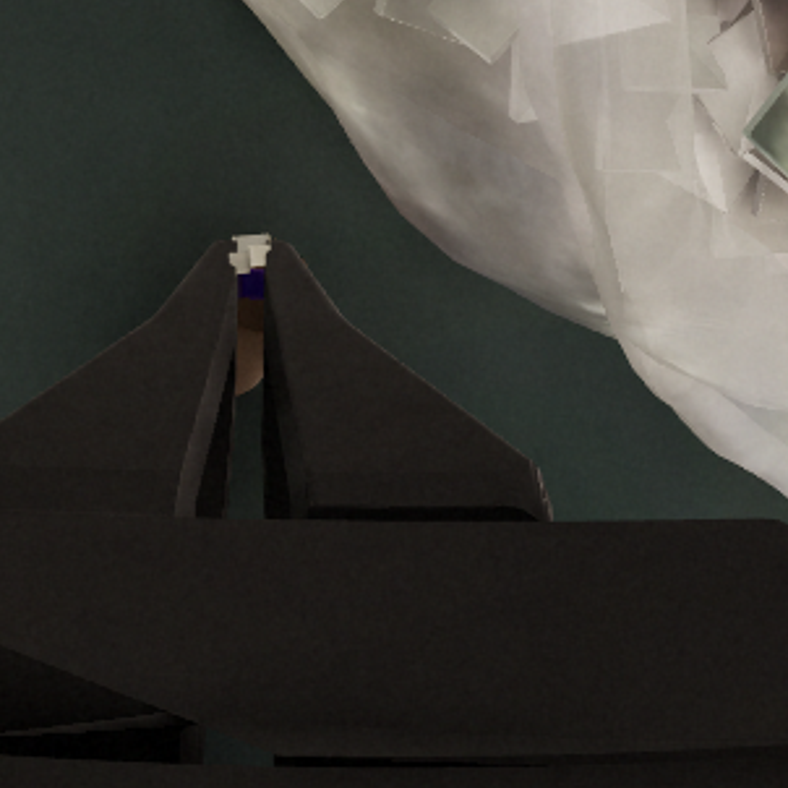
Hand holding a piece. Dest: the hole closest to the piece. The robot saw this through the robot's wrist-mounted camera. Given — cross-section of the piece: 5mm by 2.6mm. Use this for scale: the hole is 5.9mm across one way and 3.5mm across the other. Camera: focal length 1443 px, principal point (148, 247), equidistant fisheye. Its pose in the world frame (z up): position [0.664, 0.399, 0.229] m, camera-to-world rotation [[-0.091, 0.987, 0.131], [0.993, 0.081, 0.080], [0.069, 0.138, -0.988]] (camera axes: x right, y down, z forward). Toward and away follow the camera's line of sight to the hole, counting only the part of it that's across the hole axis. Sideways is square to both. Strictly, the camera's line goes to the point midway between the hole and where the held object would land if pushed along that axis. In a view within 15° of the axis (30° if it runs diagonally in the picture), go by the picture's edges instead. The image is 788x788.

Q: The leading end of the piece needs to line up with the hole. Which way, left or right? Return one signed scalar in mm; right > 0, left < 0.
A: +4
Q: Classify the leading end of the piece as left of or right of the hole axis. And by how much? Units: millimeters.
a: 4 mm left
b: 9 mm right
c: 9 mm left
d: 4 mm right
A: a
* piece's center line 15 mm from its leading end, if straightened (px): (272, 202)
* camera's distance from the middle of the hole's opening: 19.8 cm
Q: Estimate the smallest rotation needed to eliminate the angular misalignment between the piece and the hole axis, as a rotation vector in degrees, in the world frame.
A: [-8, -27, -4]
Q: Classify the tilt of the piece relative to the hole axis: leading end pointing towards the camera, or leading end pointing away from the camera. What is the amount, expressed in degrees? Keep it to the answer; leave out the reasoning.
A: 28 degrees away
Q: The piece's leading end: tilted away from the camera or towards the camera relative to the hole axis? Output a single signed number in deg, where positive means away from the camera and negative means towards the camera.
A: +28
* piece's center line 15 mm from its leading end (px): (250, 257)
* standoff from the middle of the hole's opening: 7 mm
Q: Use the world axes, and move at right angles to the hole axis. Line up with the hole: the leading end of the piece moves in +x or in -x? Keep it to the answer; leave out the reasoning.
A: +x
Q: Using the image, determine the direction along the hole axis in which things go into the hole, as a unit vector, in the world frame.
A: [0.47, 0.00, -0.88]
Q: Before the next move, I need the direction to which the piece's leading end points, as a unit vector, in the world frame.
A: [0.02, 0.15, -0.99]
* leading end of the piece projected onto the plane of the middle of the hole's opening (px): (242, 263)
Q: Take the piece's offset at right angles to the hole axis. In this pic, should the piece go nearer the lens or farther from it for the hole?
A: Nearer
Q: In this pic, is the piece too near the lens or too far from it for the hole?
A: Too far
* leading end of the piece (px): (251, 244)
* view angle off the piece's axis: 6 degrees
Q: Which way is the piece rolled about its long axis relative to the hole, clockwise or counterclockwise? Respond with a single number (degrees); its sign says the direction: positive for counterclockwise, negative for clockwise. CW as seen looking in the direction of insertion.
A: +7
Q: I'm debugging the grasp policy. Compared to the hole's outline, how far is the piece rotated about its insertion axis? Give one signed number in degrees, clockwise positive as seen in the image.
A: -7°
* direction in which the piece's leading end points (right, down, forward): [0.08, -0.10, 0.99]
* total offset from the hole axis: 4 mm
